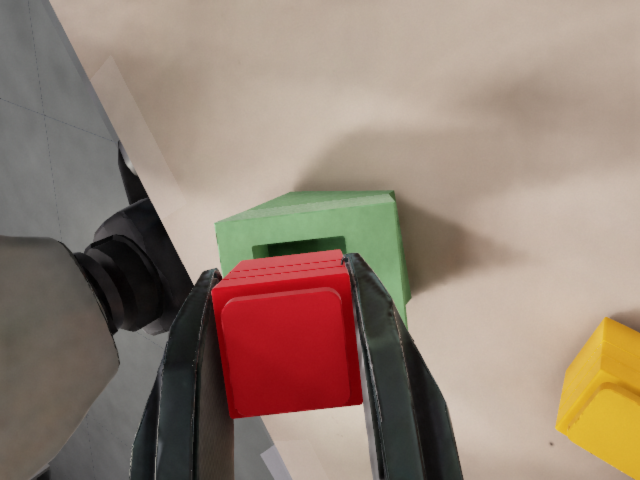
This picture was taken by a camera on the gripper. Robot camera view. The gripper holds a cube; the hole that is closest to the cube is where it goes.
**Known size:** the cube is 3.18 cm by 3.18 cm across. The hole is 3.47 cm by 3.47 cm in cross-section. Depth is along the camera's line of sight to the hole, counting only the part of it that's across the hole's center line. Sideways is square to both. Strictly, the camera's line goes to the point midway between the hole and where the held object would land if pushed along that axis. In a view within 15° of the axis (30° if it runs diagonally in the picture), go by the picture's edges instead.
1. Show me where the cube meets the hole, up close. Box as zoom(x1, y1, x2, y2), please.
zoom(190, 160, 450, 420)
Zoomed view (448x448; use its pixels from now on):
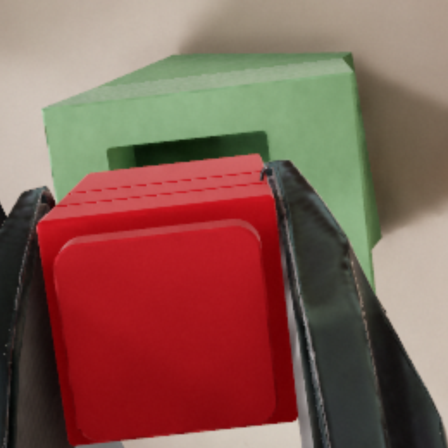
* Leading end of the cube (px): x=183, y=249
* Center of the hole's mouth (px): x=195, y=218
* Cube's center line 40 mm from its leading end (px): x=168, y=329
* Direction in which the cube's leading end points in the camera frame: [0.00, -0.12, 0.99]
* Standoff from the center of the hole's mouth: 26.8 mm
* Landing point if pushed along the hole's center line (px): x=201, y=212
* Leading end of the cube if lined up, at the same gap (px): x=177, y=256

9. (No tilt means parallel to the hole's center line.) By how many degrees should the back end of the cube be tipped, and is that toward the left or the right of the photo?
4°, toward the left.

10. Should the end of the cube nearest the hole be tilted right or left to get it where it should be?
right

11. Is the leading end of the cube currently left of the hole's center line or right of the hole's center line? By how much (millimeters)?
Right, 0.5 mm

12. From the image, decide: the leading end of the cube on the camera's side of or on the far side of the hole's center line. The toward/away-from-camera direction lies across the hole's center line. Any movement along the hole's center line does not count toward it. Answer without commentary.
Camera's side

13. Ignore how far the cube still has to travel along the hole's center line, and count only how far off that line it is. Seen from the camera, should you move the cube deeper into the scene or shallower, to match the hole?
Deeper

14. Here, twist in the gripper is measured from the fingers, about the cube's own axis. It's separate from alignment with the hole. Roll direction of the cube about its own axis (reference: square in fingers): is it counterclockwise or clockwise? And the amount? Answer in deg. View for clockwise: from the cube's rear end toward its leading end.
0°

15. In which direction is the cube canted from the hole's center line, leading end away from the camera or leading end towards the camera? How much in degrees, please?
Away, 4°

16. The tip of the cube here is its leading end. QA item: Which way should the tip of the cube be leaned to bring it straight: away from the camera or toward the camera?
The tip should be leaned 4° toward the camera.
